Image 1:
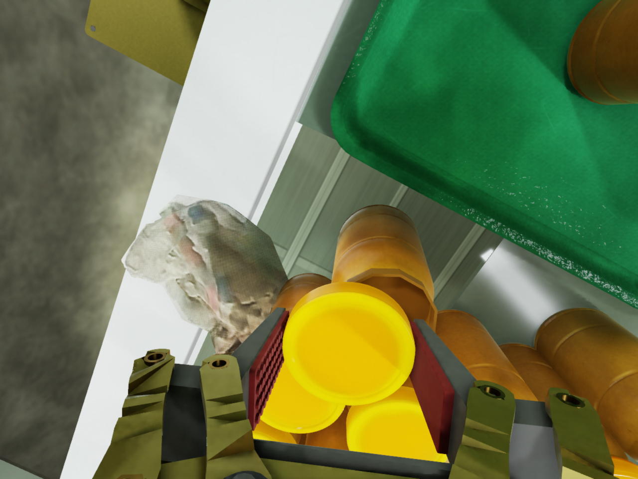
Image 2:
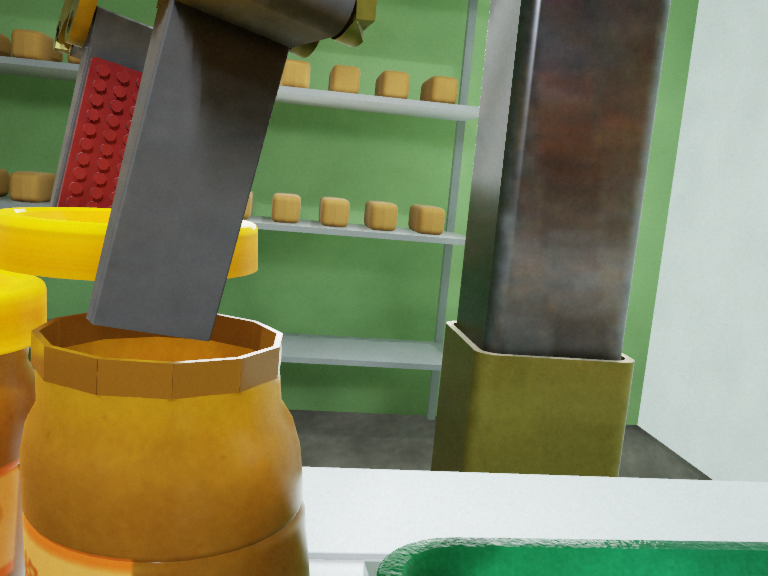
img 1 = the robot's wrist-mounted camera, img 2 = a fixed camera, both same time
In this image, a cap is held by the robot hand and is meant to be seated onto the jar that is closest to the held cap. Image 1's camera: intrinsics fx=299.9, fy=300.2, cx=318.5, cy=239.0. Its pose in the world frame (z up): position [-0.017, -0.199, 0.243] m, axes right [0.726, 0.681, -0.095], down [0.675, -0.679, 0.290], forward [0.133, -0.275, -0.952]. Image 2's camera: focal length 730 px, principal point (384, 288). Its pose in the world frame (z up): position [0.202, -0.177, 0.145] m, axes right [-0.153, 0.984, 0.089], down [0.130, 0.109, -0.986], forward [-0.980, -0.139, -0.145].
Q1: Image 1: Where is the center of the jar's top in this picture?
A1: (384, 320)

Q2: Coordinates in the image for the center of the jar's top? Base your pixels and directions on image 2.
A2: (164, 331)

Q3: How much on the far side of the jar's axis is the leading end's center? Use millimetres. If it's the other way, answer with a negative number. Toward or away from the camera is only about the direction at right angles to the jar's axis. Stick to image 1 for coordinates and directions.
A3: 0.5

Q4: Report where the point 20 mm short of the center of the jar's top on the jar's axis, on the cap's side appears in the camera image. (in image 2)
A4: (168, 240)

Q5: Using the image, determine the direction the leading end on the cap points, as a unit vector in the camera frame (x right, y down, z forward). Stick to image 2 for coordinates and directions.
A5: [-0.07, 0.99, 0.14]

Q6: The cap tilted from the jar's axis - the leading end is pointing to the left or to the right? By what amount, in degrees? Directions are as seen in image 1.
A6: Right, 1°

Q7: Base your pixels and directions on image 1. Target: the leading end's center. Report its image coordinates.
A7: (347, 338)

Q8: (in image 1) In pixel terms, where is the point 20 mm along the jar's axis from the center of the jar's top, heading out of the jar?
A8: (389, 345)

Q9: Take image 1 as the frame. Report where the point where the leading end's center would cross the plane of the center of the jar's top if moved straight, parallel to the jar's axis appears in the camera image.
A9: (347, 323)

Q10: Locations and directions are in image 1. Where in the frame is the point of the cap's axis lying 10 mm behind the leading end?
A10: (347, 353)

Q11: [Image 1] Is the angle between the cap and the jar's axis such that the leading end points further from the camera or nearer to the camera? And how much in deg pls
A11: Nearer, 1°

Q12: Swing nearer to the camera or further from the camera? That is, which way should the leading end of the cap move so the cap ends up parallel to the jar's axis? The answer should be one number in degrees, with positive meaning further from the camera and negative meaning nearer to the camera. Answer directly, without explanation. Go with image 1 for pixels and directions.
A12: 1

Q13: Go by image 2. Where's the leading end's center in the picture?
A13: (130, 263)

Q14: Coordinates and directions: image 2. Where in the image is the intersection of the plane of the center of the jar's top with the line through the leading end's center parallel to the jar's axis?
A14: (128, 315)

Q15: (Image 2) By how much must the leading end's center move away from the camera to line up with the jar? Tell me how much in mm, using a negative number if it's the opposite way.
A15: -16.4

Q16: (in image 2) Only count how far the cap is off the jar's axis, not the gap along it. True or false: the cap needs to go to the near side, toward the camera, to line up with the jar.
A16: True

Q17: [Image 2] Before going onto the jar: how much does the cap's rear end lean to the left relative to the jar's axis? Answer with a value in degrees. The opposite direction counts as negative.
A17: 1

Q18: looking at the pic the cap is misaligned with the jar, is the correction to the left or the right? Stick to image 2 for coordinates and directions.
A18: to the right
